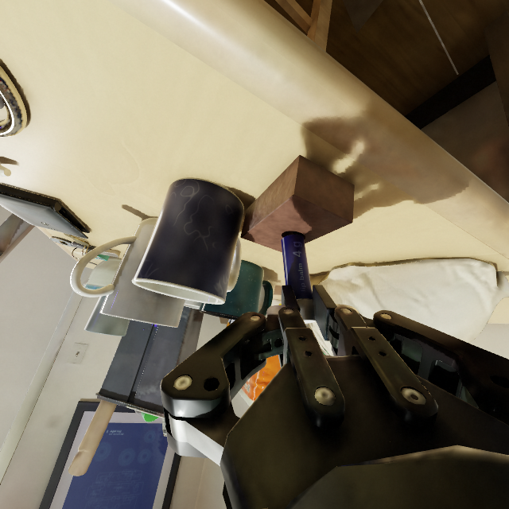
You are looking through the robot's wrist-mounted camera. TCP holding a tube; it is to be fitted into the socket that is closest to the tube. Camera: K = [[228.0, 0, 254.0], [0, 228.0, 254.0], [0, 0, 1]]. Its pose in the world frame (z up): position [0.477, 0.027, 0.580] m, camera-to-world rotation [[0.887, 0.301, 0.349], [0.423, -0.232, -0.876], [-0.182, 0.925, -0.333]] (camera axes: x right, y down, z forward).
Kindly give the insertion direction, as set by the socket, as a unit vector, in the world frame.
[0.00, 0.00, -1.00]

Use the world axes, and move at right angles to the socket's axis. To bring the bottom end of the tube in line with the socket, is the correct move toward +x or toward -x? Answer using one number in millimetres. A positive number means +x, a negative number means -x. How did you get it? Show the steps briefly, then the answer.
Move to the right ≈ 0.6 mm, along [0.86, 0.52, 0.00]
Move away from the viewer ≈ 0.1 mm, along [0.52, -0.86, 0.00]
x: 0.6 × 0.86 + 0.1 × 0.52 = 0.6 mm
Final answer: 0.6

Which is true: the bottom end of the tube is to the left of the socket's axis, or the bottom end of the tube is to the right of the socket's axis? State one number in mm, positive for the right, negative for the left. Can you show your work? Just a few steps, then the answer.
Leading end at (292, 239), socket at (293, 236)
Gap along the axis ≈ 2.9 mm
Pushed straight in, it lands at (292, 236)
Its miss has a component of 0.7 px to the left
Scale that way ≈ 1.2 px/mm
Offset = 0.7 / 1.2 = 0.6 mm
Final answer: -0.6

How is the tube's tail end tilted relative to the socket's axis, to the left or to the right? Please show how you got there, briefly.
Leading end at (292, 239)
50 mm back along its center line: (299, 298)
If it were straight, that would be at (283, 298)
The difference has a component of 15.7 px to the right
At about 1.35 px/mm, that's 15.7 / 1.35 = 11.6 mm
Its tail end leans asin(11.6 / 50) = 13° that way, so its leading end points to the left
Final answer: right

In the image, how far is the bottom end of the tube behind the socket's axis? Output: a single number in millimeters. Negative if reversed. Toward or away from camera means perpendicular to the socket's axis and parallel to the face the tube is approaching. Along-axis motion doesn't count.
-0.1

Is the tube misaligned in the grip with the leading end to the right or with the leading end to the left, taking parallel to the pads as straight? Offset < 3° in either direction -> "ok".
ok
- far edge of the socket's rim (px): (292, 241)
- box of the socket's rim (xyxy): [281, 230, 305, 241]
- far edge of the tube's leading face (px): (291, 244)
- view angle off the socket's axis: 65°
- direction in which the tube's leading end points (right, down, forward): [-0.05, -0.91, 0.40]
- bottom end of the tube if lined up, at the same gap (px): (292, 239)
